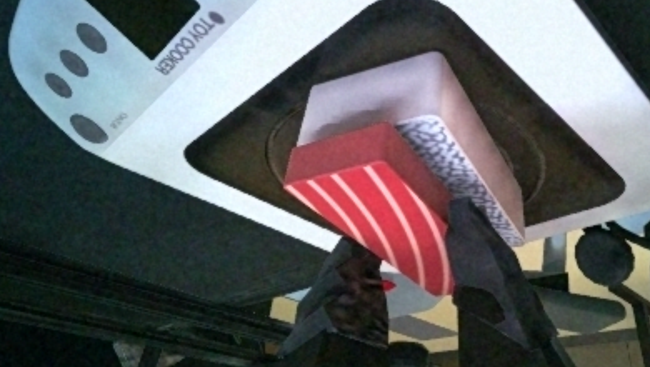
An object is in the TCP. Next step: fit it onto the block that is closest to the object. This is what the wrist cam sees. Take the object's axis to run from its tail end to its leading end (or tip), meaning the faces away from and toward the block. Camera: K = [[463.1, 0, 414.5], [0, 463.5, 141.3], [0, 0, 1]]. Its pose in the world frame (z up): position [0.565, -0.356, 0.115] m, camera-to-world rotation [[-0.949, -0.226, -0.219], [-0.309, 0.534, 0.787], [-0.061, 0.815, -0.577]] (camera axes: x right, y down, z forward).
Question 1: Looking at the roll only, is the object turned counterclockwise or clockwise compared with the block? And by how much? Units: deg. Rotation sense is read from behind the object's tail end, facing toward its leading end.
1 degree counterclockwise
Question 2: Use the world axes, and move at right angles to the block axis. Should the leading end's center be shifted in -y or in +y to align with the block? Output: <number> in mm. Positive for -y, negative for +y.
-2
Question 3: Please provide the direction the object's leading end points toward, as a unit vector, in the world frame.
[0.01, 0.01, -1.00]
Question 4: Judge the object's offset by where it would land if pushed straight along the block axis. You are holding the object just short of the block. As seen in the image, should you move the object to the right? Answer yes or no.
Yes
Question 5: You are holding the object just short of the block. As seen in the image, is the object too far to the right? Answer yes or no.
No
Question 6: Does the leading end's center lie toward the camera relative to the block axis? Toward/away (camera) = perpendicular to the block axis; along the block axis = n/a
Yes
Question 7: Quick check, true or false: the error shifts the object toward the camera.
True
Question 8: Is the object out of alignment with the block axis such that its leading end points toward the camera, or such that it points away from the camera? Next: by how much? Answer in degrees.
1 degree away
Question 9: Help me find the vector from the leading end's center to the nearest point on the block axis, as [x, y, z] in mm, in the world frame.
[-3.0, 1.6, 0.0]
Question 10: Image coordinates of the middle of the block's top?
(426, 205)
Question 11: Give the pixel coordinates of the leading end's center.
(417, 211)
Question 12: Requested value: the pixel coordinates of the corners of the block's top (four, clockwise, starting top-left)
(289, 149), (436, 112), (528, 246), (420, 259)
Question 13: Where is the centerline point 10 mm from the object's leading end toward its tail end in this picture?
(415, 246)
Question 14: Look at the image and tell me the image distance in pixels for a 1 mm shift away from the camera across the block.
1.7
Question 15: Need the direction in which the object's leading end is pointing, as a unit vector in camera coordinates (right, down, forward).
[0.05, -0.81, 0.59]
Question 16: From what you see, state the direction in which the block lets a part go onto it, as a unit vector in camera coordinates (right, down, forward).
[0.06, -0.81, 0.58]
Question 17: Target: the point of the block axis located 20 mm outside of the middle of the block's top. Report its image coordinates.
(422, 276)
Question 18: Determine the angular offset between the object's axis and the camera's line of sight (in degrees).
63
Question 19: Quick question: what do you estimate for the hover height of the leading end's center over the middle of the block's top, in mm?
3
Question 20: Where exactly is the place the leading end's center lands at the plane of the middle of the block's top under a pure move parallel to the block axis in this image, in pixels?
(418, 200)
